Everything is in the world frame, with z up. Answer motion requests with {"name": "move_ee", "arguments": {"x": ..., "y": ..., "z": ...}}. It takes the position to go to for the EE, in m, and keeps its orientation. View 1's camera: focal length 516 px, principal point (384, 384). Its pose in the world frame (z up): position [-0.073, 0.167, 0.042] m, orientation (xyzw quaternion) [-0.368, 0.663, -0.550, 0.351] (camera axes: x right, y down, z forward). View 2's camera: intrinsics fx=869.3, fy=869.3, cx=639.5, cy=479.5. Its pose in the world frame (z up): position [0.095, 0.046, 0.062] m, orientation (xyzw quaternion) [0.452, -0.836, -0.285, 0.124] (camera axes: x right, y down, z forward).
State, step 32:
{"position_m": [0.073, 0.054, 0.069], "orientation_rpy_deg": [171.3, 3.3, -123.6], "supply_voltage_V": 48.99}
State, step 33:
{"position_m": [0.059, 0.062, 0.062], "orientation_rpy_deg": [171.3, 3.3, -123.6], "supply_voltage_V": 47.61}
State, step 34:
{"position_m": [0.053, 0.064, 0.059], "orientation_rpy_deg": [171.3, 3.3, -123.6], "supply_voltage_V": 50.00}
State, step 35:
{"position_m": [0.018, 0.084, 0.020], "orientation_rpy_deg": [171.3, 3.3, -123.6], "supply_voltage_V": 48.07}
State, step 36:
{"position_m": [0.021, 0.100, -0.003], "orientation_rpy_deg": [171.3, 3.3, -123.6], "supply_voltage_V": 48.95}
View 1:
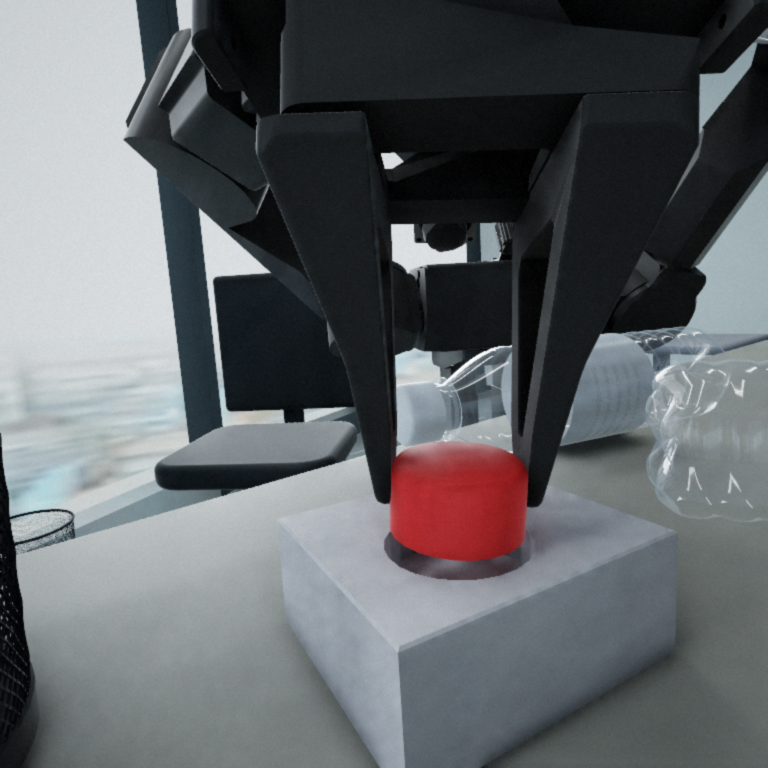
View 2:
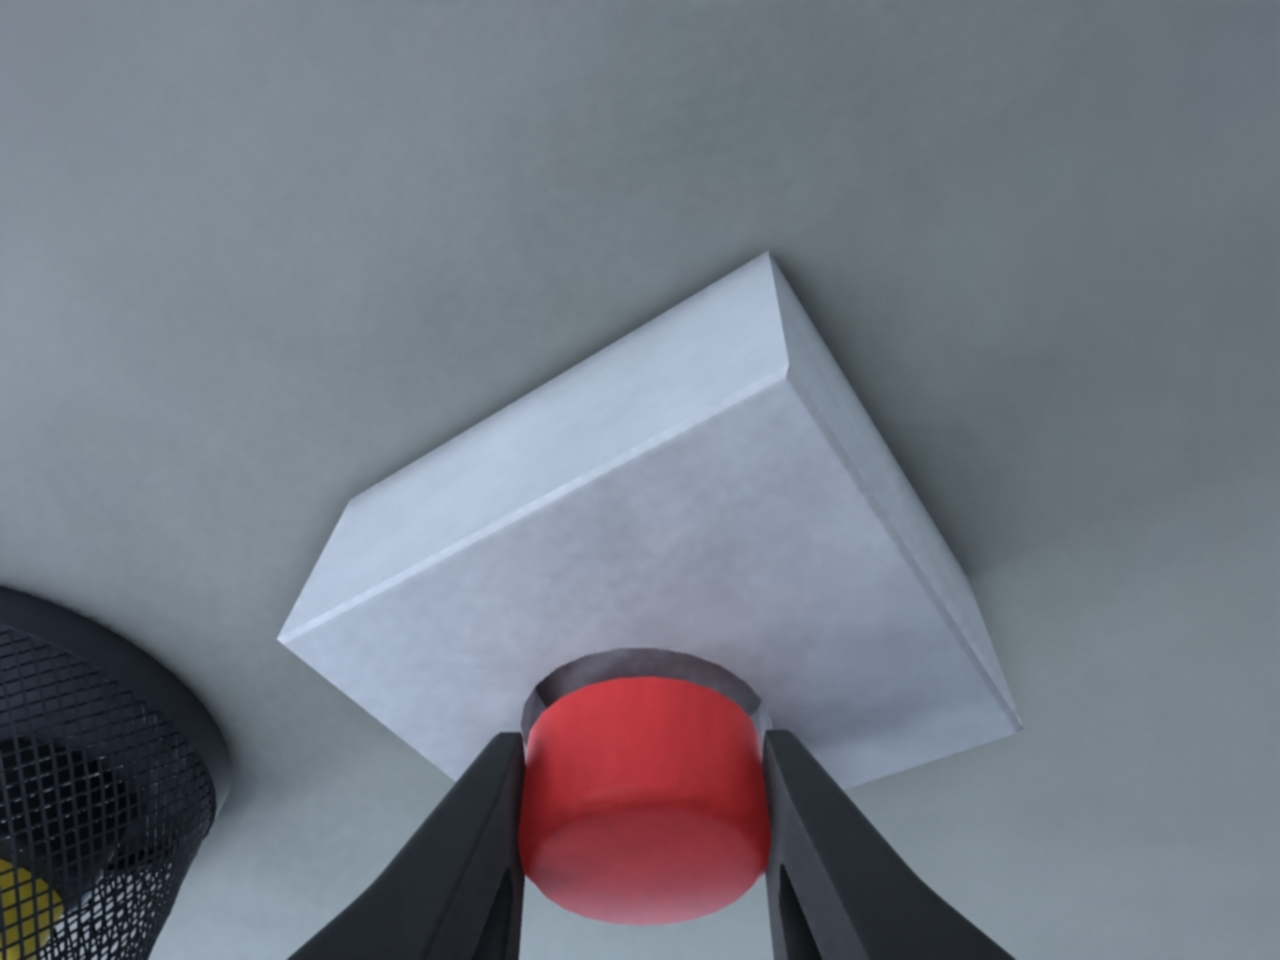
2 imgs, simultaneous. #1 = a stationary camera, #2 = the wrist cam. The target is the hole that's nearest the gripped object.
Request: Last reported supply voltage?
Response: 48.95 V
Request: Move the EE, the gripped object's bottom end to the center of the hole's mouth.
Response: {"name": "move_ee", "arguments": {"x": 0.020, "y": 0.100, "z": -0.006}}
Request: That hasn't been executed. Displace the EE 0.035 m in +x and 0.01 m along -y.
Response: {"name": "move_ee", "arguments": {"x": 0.056, "y": 0.090, "z": -0.003}}
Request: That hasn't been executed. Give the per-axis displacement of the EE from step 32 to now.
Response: [-0.052, 0.046, -0.072]
